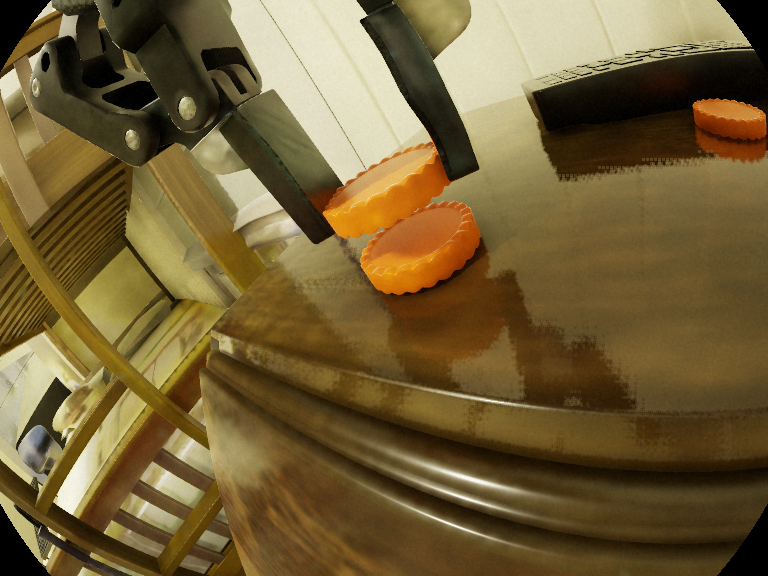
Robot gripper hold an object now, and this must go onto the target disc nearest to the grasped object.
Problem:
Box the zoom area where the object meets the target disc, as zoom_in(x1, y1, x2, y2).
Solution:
zoom_in(310, 140, 520, 350)
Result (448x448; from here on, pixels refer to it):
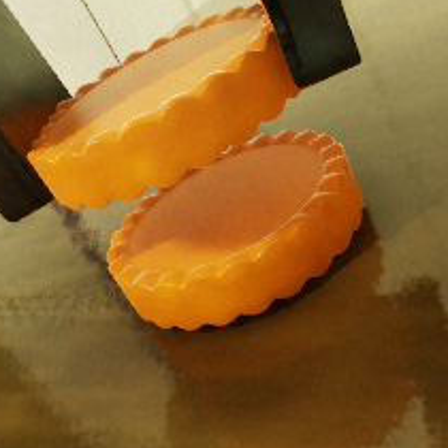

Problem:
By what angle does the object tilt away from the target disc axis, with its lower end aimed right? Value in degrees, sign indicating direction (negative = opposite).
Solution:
1

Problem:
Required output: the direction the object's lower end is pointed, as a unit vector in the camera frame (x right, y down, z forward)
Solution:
[0.49, 0.71, 0.51]

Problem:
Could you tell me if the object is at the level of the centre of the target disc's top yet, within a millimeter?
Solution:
No

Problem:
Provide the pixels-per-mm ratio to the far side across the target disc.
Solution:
3.4

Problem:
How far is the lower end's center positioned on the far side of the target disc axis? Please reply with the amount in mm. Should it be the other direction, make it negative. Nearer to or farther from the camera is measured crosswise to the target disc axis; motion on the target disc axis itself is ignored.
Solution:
-2

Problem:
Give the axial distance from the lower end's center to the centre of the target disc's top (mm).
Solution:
11

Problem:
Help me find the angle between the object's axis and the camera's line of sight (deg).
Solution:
72

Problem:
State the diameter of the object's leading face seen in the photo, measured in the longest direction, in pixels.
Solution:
286

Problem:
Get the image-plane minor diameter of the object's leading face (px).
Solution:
89

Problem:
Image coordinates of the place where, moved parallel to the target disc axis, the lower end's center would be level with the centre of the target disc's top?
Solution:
[222, 203]

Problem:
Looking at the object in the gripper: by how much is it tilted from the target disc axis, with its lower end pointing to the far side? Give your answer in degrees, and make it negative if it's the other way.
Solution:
1

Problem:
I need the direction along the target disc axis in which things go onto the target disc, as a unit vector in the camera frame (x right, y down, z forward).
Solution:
[0.47, 0.72, 0.50]

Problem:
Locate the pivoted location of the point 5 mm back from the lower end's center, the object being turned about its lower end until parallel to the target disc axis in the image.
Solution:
[157, 85]

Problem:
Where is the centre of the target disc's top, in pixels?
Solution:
[219, 197]

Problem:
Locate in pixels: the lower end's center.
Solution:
[178, 123]
